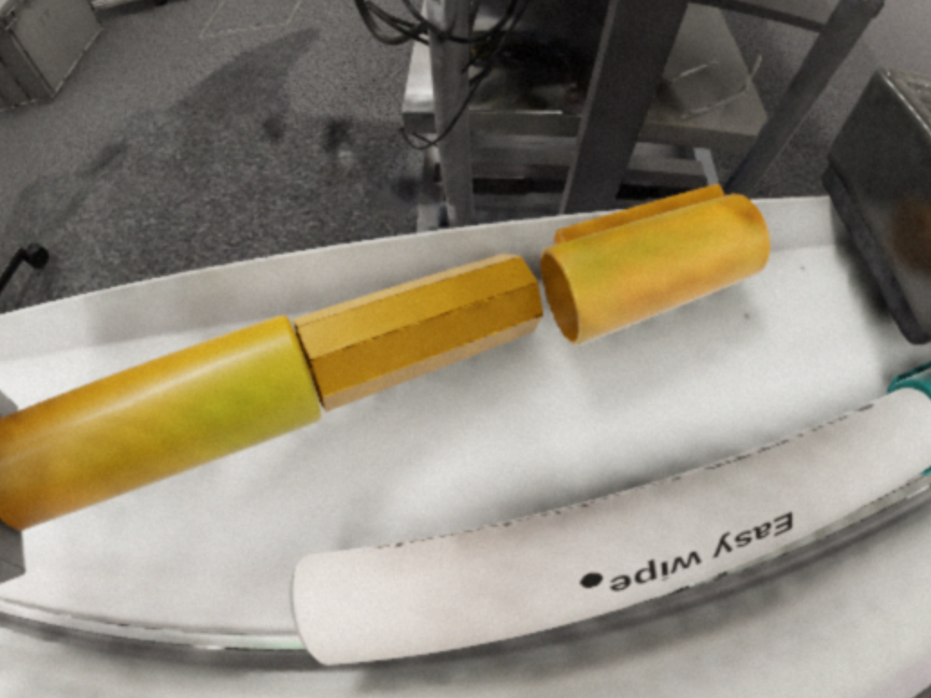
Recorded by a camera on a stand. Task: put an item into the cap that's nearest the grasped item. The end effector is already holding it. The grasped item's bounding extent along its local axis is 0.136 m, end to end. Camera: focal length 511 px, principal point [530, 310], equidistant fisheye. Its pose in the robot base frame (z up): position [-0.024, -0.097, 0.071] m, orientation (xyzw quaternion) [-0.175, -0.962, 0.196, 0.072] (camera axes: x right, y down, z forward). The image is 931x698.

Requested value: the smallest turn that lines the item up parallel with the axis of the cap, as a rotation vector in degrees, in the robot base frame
[0, 16, -8]

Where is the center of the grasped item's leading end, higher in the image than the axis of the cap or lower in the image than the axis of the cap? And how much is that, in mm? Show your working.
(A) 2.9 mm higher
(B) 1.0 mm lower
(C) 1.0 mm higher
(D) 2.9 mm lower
Leading end at [518, 292], cap at [559, 298]
Gap along the axis ≈ 5.1 mm
Pushed straight in, it lands at [547, 283]
Its miss has a component of 17.7 px toward the top of the picture
Scale that way ≈ 6.15 px/mm
Offset = 17.7 / 6.15 = 2.9 mm
Final answer: A

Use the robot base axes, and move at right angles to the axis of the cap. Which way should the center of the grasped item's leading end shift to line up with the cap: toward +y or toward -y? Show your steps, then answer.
Move toward the bottom of the picture ≈ 2.9 mm, along [0.00, 0.92, -0.38]
Move away from the viewer ≈ -4.1 mm, along [0.00, -0.38, -0.92]
y: 2.9 × 0.92 + -4.1 × -0.38 = 4.2 mm
Final answer: +y

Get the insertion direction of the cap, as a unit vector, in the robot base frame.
[-1.00, 0.00, 0.00]

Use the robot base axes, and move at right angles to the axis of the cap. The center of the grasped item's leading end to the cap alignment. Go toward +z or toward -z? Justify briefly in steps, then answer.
Move toward the bottom of the picture ≈ 2.9 mm, along [0.00, 0.92, -0.38]
Move away from the viewer ≈ -4.1 mm, along [0.00, -0.38, -0.92]
z: 2.9 × -0.38 + -4.1 × -0.92 = 2.7 mm
Final answer: +z

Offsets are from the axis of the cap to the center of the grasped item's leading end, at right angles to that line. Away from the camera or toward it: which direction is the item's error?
Away from the camera.

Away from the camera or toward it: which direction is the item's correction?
Toward the camera.

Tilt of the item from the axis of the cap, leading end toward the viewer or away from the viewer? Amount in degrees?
Away, 18 deg

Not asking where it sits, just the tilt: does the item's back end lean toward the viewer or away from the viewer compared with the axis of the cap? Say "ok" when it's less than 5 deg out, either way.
Toward
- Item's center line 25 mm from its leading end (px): [375, 342]
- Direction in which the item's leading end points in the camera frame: [0.82, -0.30, 0.49]
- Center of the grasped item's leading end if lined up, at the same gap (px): [529, 308]
